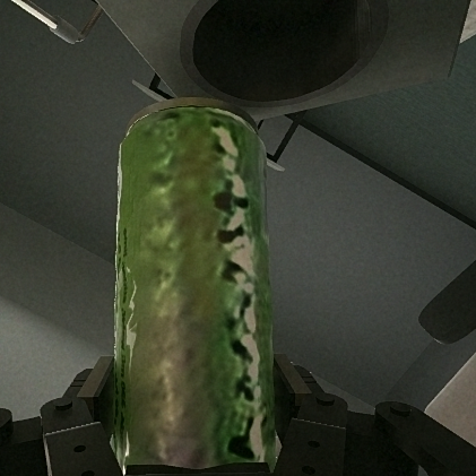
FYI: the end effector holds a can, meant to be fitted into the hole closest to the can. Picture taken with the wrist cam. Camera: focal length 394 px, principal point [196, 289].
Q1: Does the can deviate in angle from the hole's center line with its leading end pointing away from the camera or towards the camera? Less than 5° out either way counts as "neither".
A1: neither
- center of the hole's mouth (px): [278, 50]
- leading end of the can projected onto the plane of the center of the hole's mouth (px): [192, 95]
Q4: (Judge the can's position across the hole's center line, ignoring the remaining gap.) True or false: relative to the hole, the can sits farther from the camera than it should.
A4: True
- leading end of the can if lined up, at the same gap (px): [279, 100]
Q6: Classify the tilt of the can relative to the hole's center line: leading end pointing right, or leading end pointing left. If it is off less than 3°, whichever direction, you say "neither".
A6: neither
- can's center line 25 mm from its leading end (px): [192, 197]
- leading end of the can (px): [192, 137]
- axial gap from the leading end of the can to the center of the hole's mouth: 18.1 mm
